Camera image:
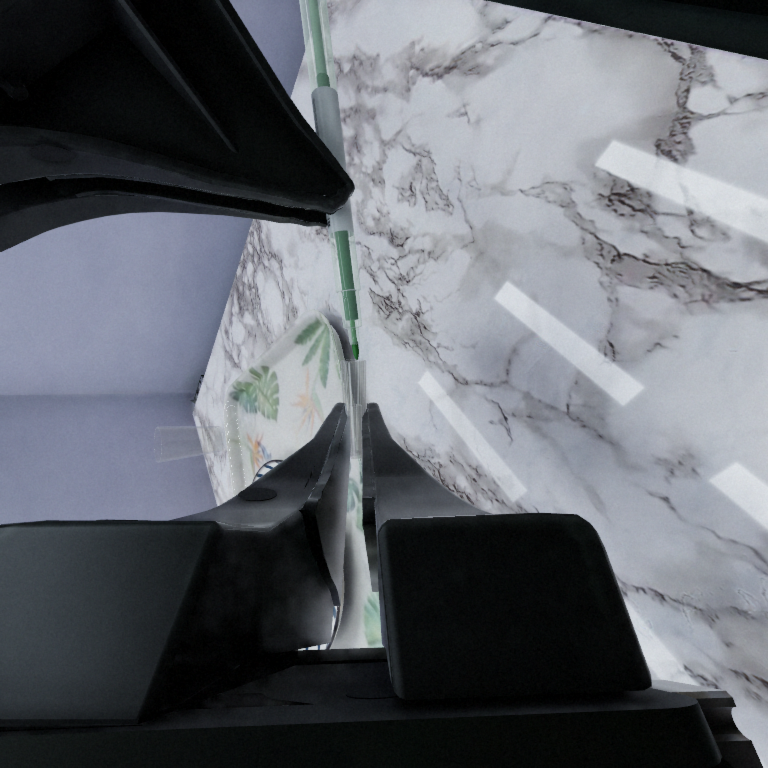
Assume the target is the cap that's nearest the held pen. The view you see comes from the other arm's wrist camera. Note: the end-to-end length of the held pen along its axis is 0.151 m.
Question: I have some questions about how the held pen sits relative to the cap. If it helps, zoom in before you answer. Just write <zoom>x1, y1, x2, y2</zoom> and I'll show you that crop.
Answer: <zoom>300, 290, 400, 390</zoom>
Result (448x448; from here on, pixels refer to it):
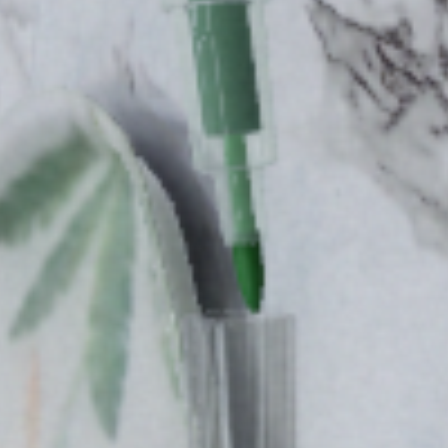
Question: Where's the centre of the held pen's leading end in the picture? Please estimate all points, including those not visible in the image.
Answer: (255, 313)
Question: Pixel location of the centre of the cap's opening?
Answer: (240, 316)
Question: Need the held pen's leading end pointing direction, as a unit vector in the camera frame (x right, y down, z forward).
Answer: [0.11, 0.99, 0.11]
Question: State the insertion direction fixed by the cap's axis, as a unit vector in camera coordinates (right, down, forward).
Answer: [0.01, 0.99, 0.15]
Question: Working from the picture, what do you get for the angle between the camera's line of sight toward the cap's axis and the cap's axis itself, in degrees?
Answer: 85 degrees
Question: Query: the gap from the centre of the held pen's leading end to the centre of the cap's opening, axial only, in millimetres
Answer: 0.6 mm
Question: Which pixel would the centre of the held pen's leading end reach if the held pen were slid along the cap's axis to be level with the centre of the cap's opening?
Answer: (255, 321)
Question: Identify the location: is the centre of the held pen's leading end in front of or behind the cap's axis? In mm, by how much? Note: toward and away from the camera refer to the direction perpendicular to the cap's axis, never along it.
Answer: Unclear from this view: somewhere between 10.0 mm in front and 11.0 mm behind. I'd look again from closer, or from another side.
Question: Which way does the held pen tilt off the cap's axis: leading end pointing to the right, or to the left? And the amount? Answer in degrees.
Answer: Right, 6 degrees
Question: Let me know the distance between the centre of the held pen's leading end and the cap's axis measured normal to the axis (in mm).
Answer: 5.1 mm
